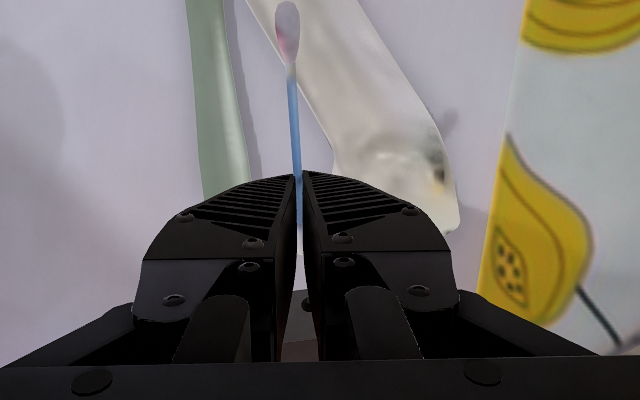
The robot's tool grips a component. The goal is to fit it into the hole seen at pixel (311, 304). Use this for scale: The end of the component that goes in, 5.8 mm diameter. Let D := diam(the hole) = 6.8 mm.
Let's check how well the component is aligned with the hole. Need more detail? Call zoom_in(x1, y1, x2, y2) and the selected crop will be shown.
zoom_in(200, 160, 370, 330)
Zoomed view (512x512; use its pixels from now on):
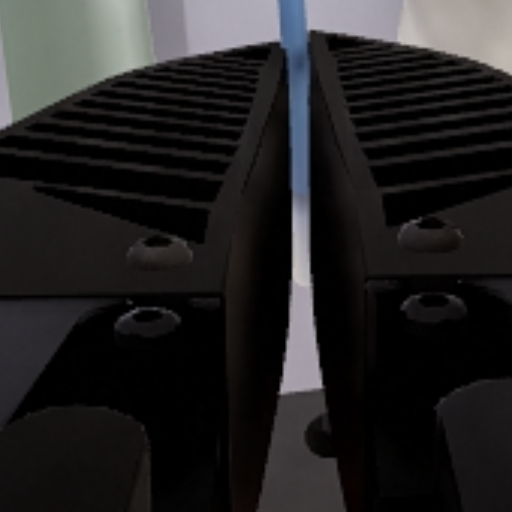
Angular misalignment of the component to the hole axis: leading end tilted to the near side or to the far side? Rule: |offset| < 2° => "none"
far side
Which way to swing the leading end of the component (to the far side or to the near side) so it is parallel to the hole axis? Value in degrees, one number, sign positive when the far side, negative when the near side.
-5
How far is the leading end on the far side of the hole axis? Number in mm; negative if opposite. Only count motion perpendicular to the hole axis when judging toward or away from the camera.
8
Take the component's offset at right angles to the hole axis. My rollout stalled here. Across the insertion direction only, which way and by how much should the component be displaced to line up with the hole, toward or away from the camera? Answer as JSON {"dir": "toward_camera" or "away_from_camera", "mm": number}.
{"dir": "toward_camera", "mm": 8}
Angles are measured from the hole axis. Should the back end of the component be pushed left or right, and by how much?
Left, 5°
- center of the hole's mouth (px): [334, 434]
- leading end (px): [310, 279]
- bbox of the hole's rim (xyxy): [304, 410, 364, 458]
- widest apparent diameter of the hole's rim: 61 px
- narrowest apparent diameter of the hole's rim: 46 px
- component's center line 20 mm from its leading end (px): [300, 141]
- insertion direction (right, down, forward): [0.12, 0.79, 0.60]
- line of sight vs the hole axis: 41°
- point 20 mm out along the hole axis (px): [308, 305]
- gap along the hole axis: 16 mm
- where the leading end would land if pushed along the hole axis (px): [331, 382]
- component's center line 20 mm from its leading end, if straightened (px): [281, 134]
